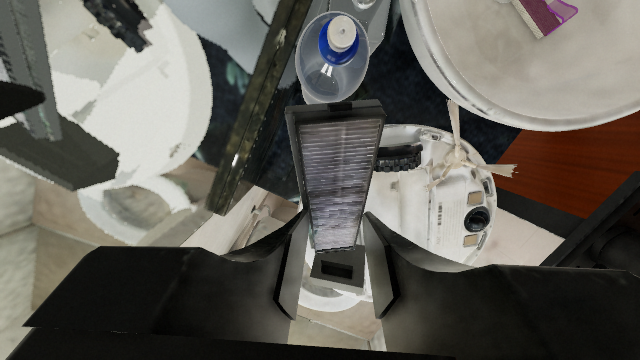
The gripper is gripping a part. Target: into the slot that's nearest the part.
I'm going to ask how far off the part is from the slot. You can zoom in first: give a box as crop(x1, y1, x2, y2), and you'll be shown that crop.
crop(250, 110, 470, 330)
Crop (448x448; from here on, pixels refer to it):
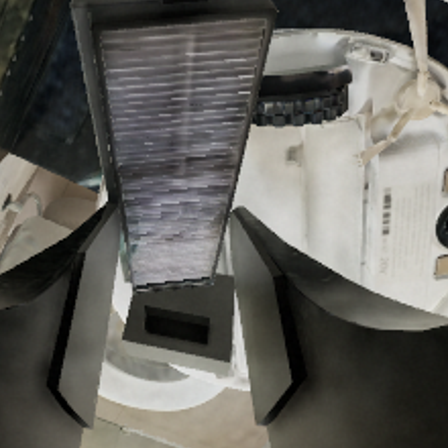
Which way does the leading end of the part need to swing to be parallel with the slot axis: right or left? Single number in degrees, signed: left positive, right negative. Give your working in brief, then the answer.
Leading end at (167, 278)
50 mm back along its center line: (167, 228)
If it were straight, that would be at (160, 228)
The difference has a component of 7.1 px right
At about 2.42 px/mm, that's 7.1 / 2.42 = 2.9 mm
Its tail end leans asin(2.9 / 50) = 3° that way, so its leading end points left
=> -3
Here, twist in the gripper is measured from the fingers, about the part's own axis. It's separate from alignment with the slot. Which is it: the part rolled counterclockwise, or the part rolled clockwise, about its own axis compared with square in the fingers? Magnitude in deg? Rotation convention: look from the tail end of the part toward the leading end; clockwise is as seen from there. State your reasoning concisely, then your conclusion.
Across its leading end, its midline runs from (123, 283) to (209, 273)
Square in the fingers, that would run from (124, 276) to (210, 280)
So it's rolled about 9° counterclockwise
=> 9° counterclockwise
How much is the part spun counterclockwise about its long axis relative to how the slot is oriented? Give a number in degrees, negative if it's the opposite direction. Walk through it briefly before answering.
Across its leading end, its midline runs from (123, 283) to (209, 273)
Matched to the slot, that would run from (125, 270) to (210, 286)
So it's rolled about 18° counterclockwise
=> 18
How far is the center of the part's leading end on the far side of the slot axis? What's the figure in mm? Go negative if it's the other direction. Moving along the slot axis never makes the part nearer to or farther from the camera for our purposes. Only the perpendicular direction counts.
-10.0
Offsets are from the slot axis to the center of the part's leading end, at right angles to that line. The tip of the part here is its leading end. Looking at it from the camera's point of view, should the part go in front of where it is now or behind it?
behind
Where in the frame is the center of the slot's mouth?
(174, 324)
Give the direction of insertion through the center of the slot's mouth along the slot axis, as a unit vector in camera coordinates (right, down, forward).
[0.10, 0.67, 0.73]
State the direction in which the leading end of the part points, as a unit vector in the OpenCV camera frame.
[0.04, 0.67, 0.74]
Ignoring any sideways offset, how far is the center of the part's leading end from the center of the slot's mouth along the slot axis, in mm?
Unclear from this far: roughly 97 to 129 mm. A closer look would help.
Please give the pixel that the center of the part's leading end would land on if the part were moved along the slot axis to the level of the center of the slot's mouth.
(174, 339)
